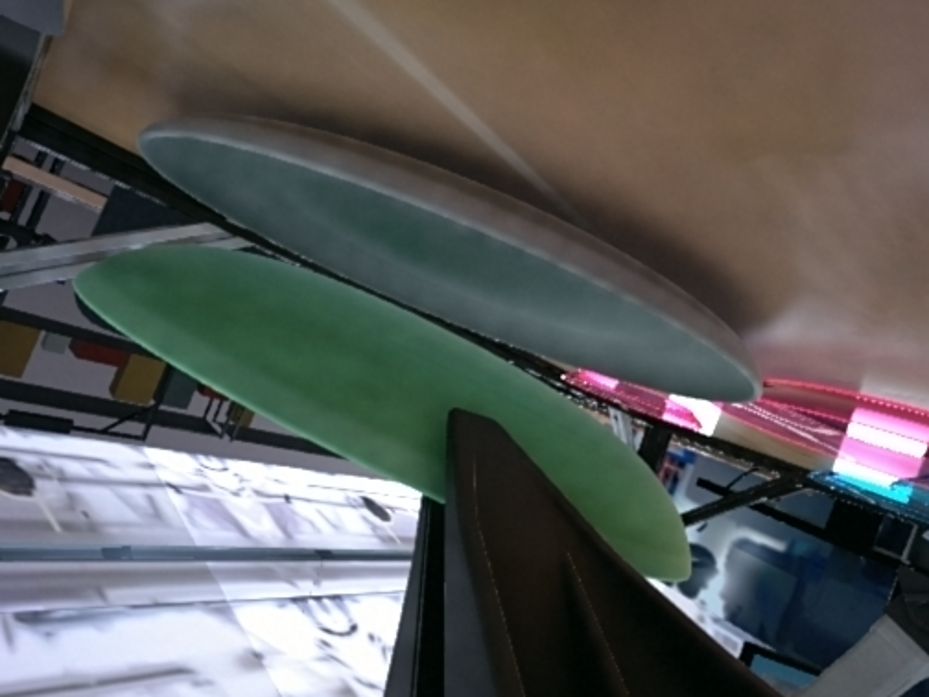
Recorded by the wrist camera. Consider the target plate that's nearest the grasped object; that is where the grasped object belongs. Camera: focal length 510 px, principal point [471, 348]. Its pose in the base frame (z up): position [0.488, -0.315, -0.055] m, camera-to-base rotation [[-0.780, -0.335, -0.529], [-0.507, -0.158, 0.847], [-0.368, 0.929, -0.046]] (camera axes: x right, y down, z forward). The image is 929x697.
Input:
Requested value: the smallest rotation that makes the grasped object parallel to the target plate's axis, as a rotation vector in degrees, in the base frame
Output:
[1, -5, 0]
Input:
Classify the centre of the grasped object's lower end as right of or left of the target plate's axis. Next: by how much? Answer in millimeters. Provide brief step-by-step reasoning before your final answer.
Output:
Leading end at [441, 339], target plate at [452, 299]
Gap along the axis ≈ 19.6 mm
Pushed straight in, it lands at [457, 299]
Its miss has a component of 4.4 px right
Scale that way ≈ 2.16 px/mm
Offset = 4.4 / 2.16 = 2.0 mm
Answer: right, 2.0 mm
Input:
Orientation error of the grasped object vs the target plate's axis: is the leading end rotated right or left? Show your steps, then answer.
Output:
Leading end at [441, 339]
30 mm back along its center line: [412, 398]
If it were straight, that would be at [417, 400]
The difference has a component of 5.5 px left
At about 2.21 px/mm, that's 5.5 / 2.21 = 2.5 mm
Its tail end leans asin(2.5 / 30) = 5° that way, so its leading end points right
Answer: right
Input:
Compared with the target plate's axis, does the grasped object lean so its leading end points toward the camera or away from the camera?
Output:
away
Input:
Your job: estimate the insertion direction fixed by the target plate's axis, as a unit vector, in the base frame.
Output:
[0.00, 0.00, -1.00]
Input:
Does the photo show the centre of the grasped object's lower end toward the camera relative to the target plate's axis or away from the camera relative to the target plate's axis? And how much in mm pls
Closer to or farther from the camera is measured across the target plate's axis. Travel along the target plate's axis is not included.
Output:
Hard to tell from this view: somewhere between 14.0 mm toward and 15.0 mm away. I'd look again from closer, or from another side.
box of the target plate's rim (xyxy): [142, 139, 753, 402]
